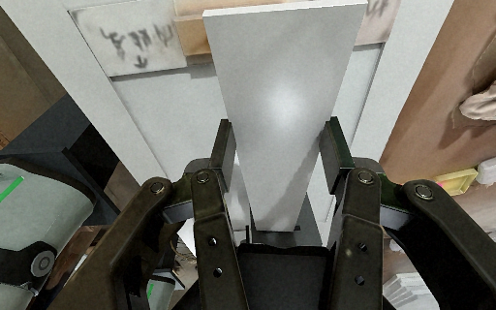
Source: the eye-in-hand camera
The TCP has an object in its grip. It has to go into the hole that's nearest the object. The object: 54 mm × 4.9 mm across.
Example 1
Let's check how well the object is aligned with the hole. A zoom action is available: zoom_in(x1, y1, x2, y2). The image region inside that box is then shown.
zoom_in(170, 110, 350, 290)
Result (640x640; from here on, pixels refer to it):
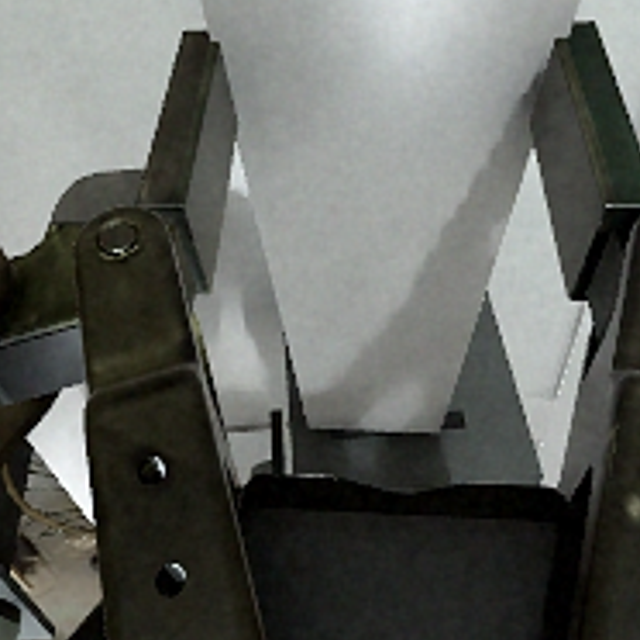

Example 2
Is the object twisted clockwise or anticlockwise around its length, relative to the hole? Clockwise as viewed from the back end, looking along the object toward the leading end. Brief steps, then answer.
Across its leading end, its midline runs from [309, 422] to [439, 427]
Matched to the hole, that would run from [309, 431] to [438, 418]
So it's rolled about 8° clockwise
=> Clockwise

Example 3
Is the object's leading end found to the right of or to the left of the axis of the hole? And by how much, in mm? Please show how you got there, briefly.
Leading end at [373, 424], hole at [396, 425]
Gap along the axis ≈ 6.7 mm
Pushed straight in, it lands at [374, 431]
Its miss has a component of 23.0 px to the left
Scale that way ≈ 2.39 px/mm
Offset = 23.0 / 2.39 = 9.6 mm
=> 9.6 mm left

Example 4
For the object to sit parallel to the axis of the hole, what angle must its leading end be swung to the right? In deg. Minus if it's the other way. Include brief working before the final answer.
Leading end at [373, 424]
50 mm back along its center line: [374, 388]
If it were straight, that would be at [371, 362]
The difference has a component of 3.0 px to the right
At about 2.77 px/mm, that's 3.0 / 2.77 = 1.1 mm
Its back end leans asin(1.1 / 50) = 1° that way, so its leading end points to the left
=> 1

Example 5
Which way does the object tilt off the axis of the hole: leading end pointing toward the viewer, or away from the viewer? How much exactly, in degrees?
11° away

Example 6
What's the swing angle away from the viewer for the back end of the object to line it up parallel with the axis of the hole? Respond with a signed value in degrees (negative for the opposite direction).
11

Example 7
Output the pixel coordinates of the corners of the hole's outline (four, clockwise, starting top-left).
[329, 423], [462, 409], [466, 427], [331, 440]

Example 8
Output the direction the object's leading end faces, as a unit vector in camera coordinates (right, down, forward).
[0.10, 0.55, 0.83]

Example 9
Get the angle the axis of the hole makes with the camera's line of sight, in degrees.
25
